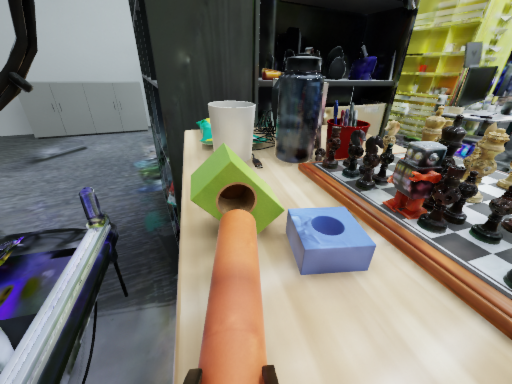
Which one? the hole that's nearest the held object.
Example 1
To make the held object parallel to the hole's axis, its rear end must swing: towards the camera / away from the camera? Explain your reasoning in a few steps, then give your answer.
Leading end at (237, 224)
50 mm back along its center line: (236, 260)
If it were straight, that would be at (247, 259)
The difference has a component of 2.1 px towards the camera
At about 0.87 px/mm, that's 2.1 / 0.87 = 2.4 mm
Its rear end leans asin(2.4 / 50) = 3° that way, so its leading end points away from the camera
Final answer: Away

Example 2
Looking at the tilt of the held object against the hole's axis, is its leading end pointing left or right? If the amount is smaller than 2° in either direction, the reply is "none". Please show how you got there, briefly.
Leading end at (237, 224)
50 mm back along its center line: (236, 260)
If it were straight, that would be at (247, 259)
The difference has a component of 10.8 px left
At about 1.21 px/mm, that's 10.8 / 1.21 = 8.9 mm
Its rear end leans asin(8.9 / 50) = 10° that way, so its leading end points right
Final answer: Right

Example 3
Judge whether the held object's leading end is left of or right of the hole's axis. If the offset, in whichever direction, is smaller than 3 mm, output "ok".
Left

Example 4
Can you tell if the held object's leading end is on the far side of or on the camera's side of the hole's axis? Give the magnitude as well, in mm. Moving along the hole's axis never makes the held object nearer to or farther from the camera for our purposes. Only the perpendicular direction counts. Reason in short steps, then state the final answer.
Leading end at (237, 224), hole at (236, 201)
Gap along the axis ≈ 26.3 mm
Pushed straight in, it lands at (233, 210)
Its miss has a component of 8.3 px away from the camera
Scale that way ≈ 0.76 px/mm
Offset = 8.3 / 0.76 = 10.9 mm
Final answer: 10.9 mm to the far side

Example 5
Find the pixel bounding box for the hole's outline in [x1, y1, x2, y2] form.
[218, 184, 254, 216]

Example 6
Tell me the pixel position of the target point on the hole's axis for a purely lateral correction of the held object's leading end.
(241, 214)
